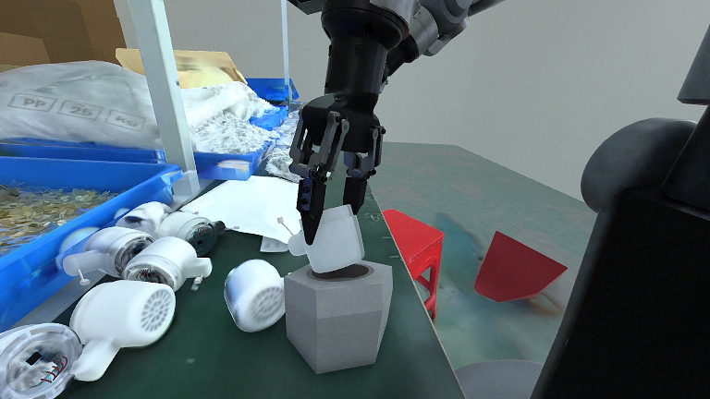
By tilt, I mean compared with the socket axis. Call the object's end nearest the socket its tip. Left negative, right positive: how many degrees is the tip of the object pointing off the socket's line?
14.4°

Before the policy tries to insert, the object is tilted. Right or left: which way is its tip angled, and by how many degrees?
Right, 14.4 degrees

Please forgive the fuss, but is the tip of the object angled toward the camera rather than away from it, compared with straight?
Yes

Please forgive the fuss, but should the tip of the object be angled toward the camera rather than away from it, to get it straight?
No

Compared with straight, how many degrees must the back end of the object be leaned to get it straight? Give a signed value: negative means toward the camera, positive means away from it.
-4.4°
